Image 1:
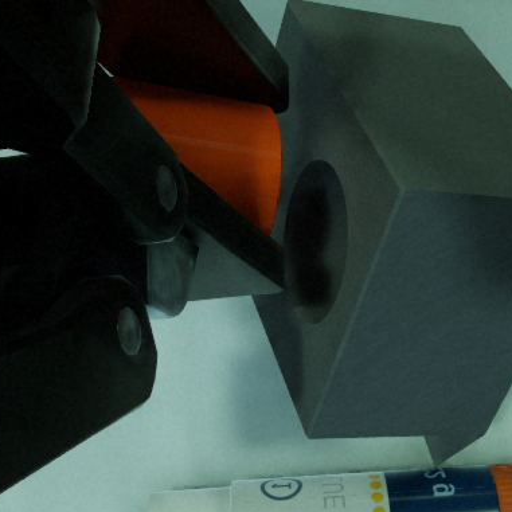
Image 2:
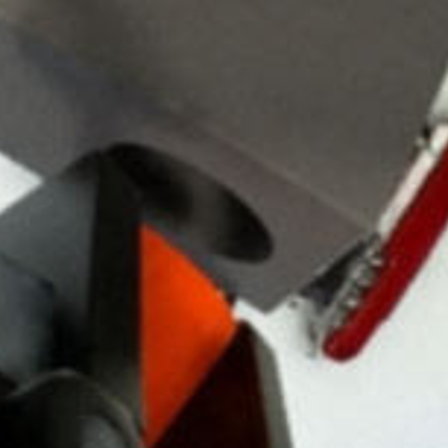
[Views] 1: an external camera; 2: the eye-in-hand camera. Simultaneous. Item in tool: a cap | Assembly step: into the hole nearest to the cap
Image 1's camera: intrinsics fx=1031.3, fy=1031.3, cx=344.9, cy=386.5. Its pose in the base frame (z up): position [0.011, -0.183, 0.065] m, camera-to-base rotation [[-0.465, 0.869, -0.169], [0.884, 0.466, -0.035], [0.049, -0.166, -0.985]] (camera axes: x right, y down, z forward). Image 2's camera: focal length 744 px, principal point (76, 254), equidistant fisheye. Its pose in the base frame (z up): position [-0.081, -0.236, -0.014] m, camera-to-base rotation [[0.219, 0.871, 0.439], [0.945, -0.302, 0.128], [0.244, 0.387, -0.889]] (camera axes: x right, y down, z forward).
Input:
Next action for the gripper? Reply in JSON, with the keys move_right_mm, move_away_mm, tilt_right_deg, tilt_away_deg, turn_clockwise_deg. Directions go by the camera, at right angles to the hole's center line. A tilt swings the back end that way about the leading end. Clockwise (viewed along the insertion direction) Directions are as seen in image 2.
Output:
{"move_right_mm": 0.0, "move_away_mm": 9.7, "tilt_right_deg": 5, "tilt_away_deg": 2, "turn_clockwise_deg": 0}
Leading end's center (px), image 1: (253, 191)
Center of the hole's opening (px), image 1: (313, 242)
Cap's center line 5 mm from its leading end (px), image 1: (223, 186)
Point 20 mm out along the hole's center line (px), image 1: (200, 236)
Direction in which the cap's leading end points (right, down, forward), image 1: [0.92, 0.08, 0.39]
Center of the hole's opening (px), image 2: (186, 206)
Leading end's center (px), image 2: (147, 269)
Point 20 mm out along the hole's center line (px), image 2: (112, 323)
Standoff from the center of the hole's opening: 13.5 mm
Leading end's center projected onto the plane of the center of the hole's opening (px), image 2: (200, 185)
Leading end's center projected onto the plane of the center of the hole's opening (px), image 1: (330, 198)
